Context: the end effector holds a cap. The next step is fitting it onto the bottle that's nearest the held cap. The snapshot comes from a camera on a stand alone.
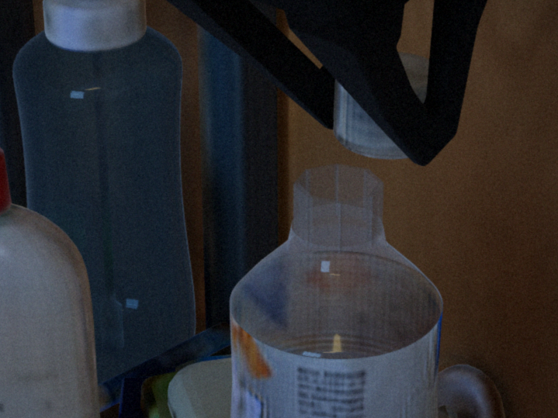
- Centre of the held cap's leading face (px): (389, 138)
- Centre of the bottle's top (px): (338, 183)
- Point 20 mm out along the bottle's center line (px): (339, 115)
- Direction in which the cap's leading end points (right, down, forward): [0.01, 0.88, 0.47]
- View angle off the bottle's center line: 63°
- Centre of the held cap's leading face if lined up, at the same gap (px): (339, 132)
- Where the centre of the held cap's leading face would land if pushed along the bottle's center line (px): (387, 189)
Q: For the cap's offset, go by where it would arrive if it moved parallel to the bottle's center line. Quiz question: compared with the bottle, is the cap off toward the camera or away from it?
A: Toward it
